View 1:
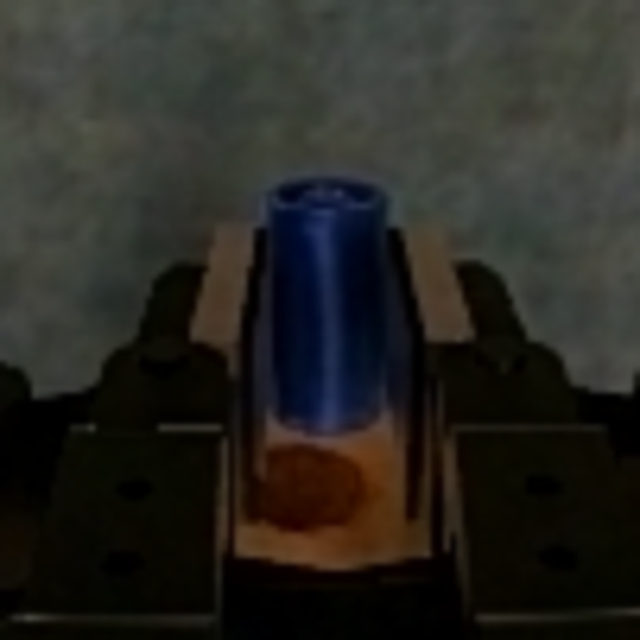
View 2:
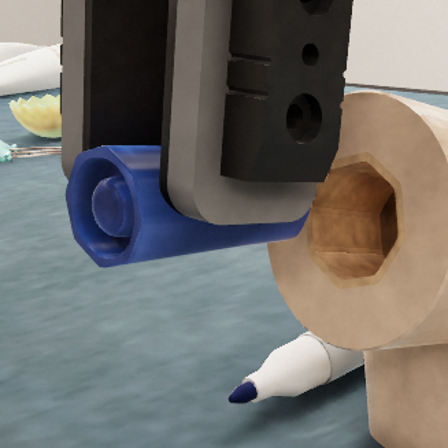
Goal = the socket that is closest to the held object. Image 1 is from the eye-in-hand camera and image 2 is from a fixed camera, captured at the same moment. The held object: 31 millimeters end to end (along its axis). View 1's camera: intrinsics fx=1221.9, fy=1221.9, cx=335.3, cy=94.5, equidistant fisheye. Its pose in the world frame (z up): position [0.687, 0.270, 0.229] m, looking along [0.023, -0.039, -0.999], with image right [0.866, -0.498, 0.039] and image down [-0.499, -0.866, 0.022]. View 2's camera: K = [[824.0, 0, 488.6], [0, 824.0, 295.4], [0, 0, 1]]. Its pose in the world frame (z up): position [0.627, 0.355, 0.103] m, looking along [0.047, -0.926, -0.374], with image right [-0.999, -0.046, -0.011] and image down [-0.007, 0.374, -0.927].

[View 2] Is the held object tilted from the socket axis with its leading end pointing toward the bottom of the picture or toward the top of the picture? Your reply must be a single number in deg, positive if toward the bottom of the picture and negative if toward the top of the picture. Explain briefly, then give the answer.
Leading end at (276, 195)
30 mm back along its center line: (109, 207)
If it were straight, that would be at (102, 174)
The difference has a component of 32.2 px toward the bottom of the picture
At about 7.6 px/mm, that's 32.2 / 7.6 = 4.2 mm
Its rear end leans asin(4.2 / 30) = 8° that way, so its leading end points toward the top of the picture
Answer: -8
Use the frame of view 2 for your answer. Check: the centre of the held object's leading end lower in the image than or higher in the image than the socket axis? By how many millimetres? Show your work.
Leading end at (276, 195), socket at (353, 221)
Gap along the axis ≈ 15.1 mm
Pushed straight in, it lands at (342, 202)
Its miss has a component of 17.3 px toward the top of the picture
Scale that way ≈ 5.67 px/mm
Offset = 17.3 / 5.67 = 3.1 mm
Answer: Higher, 3.1 mm
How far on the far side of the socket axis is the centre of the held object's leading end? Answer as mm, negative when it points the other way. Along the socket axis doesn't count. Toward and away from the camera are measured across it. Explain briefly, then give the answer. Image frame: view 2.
View 2: leading end at (276, 195), socket at (353, 221)
View 1: leading end at (327, 412), socket at (298, 486)
Let g be the gap along the axis, d the offset away from view 2's camera, and s the offset downward in view 2
s ≈ -3.0 mm
In view 2 it looks 12.5 mm out along the axis: 0.69 g + 0.73 d + 0.01 s = 12.5
In view 1 it looks 3.3 mm across the axis (right is positive): 0.99 d - 0.11 s = 3.3
Solving: g = 15.0 mm, d = 3.0 mm
Answer: 3.0
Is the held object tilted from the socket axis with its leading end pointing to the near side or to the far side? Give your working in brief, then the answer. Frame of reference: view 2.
If it were straight, the held object would be seen about 49° from end-on
It's seen about 46° from end-on
Its rear end leans 49 - 46 = 3° to the near side, so its leading end points to the far side
Answer: Far side
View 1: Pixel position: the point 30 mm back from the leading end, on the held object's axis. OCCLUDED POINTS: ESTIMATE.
(326, 201)
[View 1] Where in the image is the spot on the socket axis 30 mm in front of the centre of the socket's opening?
(310, 306)
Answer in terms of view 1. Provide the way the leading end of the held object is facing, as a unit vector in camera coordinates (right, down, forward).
[0.00, 0.98, 0.19]
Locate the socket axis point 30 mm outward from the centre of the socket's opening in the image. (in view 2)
(210, 208)
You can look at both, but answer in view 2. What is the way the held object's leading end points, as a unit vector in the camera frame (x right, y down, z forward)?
[0.52, -0.16, 0.84]
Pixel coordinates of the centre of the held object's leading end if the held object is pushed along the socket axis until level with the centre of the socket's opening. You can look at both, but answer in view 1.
(321, 498)
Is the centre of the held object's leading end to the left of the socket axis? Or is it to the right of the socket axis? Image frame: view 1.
Right
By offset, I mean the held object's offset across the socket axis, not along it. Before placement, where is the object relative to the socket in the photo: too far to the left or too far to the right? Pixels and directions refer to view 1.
It's too far to the right.
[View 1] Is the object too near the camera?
Yes
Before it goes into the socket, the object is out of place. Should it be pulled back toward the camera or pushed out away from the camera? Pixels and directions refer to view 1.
Pushed out
